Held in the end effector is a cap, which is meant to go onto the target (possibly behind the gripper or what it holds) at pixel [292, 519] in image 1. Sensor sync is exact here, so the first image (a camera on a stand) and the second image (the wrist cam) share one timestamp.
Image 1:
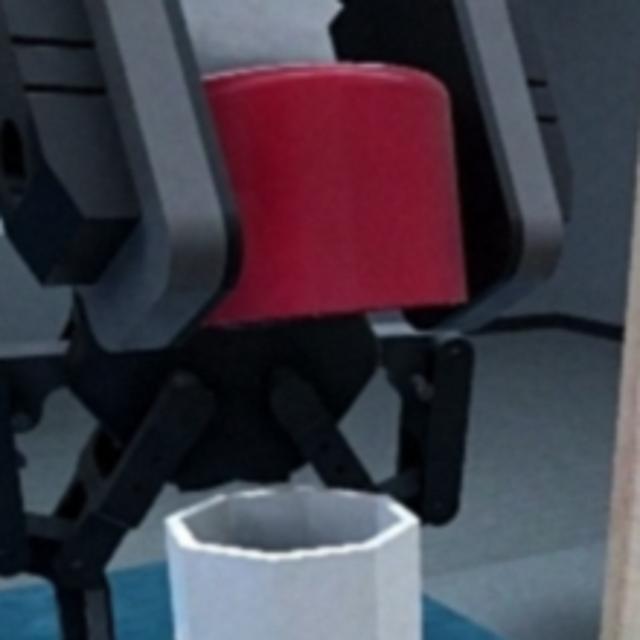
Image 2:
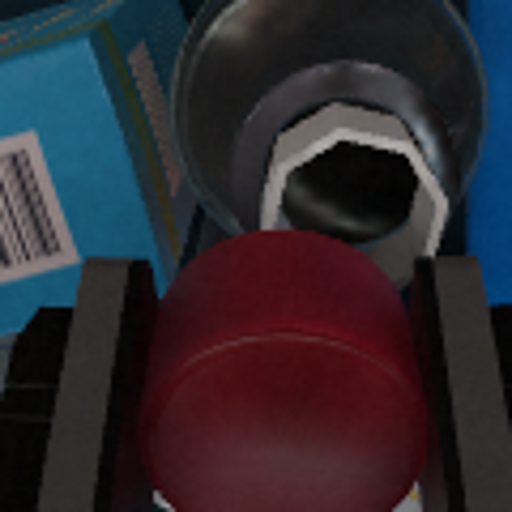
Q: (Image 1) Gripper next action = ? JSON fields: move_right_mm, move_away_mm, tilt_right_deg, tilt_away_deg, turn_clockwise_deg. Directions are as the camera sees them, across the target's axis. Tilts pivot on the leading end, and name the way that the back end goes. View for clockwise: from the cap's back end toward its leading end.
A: {"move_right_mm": -3.8, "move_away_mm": -13.0, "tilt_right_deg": 4, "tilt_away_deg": -8, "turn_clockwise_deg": 0}
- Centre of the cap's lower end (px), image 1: (321, 314)
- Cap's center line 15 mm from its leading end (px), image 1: (302, 156)
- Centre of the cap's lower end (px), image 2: (282, 342)
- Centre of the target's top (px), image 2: (355, 219)
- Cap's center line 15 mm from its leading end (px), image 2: (283, 418)
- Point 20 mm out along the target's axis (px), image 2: (367, 270)
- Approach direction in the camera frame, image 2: [-0.07, -0.12, 0.99]
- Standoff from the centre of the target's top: 17.5 mm
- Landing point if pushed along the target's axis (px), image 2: (282, 291)
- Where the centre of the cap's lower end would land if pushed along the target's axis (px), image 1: (328, 483)
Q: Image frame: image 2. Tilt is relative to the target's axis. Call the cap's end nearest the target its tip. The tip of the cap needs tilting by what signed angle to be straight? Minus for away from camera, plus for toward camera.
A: -9°
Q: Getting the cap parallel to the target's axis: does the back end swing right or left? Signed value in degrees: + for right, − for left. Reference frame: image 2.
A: +1
